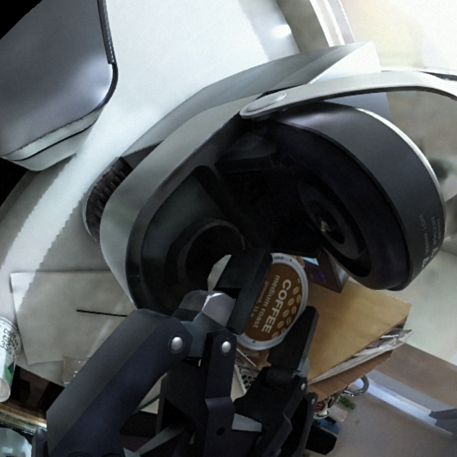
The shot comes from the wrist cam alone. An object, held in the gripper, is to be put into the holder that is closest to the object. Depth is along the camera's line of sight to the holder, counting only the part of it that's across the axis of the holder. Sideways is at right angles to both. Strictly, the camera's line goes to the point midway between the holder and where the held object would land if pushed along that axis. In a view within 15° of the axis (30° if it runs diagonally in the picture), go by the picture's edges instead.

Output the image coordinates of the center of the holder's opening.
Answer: (216,260)
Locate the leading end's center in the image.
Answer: (232,281)
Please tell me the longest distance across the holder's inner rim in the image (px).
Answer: 71 px
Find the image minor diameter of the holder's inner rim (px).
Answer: 54 px
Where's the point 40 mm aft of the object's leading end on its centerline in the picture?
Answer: (268,301)
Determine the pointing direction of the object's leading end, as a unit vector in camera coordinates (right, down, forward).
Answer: [-0.53, -0.20, 0.82]
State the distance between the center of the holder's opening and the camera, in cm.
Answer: 15.0 cm
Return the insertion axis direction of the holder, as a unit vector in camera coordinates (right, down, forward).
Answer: [-0.70, -0.31, 0.65]
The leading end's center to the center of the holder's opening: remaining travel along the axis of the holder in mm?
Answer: 7.8 mm
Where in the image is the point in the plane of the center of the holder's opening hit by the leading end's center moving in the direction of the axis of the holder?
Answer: (225,277)
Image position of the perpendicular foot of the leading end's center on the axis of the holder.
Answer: (223,264)
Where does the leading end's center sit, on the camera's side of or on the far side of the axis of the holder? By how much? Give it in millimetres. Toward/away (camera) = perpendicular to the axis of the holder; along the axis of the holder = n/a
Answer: Far side, 14.2 mm
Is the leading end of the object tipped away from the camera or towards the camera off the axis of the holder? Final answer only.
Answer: Away
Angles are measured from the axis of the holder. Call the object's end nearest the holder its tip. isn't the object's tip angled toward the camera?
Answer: no
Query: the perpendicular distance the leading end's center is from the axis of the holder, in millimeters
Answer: 15.9 mm
